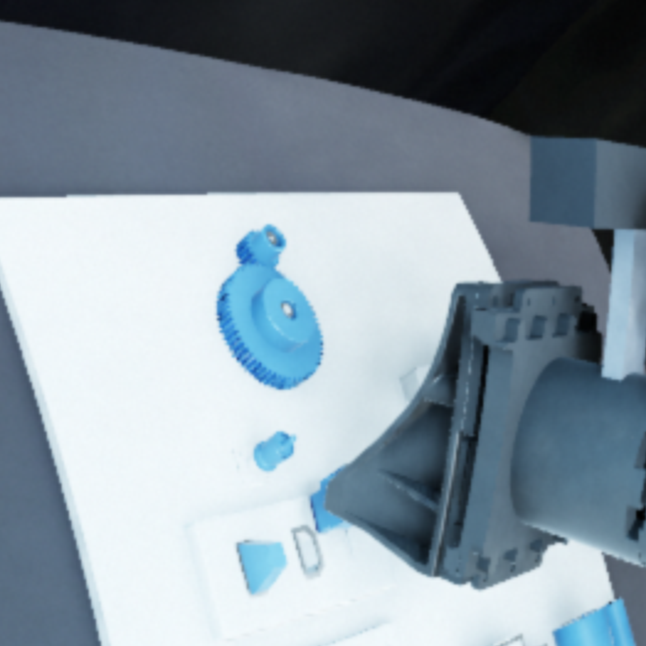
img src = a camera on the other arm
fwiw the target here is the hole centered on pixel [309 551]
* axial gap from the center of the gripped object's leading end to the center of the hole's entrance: 12 mm
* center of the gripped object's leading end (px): (318, 515)
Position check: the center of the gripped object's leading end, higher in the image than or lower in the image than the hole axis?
higher
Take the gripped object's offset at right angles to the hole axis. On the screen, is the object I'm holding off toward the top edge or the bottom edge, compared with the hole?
top
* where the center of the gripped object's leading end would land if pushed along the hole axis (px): (300, 525)
